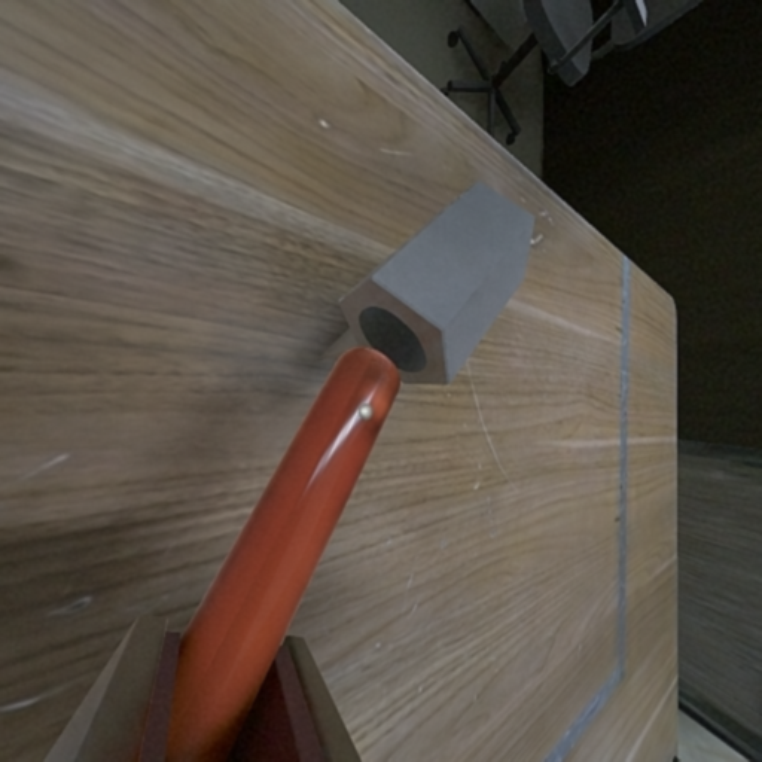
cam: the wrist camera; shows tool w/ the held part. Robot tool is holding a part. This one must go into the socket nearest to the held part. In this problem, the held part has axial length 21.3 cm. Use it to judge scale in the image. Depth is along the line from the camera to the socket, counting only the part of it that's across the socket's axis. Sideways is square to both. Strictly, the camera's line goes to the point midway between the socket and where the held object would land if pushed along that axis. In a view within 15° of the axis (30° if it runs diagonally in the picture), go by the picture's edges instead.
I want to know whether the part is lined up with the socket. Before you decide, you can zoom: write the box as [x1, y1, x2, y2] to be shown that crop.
[110, 240, 450, 580]
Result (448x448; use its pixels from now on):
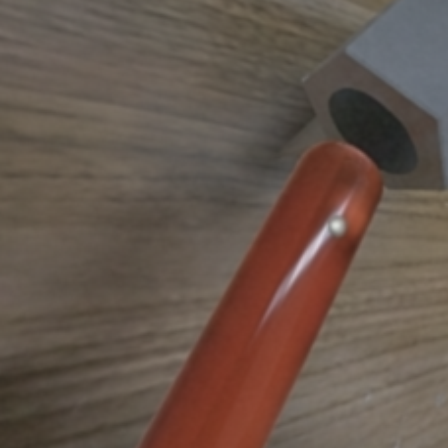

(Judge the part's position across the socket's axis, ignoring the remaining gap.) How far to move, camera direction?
2.5 mm away from the camera.

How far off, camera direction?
2.5 mm too close to the camera.

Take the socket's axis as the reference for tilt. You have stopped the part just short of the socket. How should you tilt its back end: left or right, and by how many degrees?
Left, 14°

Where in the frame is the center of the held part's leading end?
(354, 153)

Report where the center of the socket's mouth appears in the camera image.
(371, 135)

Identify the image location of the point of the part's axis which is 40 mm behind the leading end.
(224, 407)

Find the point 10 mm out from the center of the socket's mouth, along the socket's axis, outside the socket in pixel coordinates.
(337, 172)

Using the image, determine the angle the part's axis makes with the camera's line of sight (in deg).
63°

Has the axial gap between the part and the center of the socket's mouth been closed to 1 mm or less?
No

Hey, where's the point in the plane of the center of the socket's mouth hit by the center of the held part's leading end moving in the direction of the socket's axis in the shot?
(375, 129)

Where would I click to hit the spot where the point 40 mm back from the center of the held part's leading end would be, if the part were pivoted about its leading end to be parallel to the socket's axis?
(161, 364)

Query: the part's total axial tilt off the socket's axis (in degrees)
14°
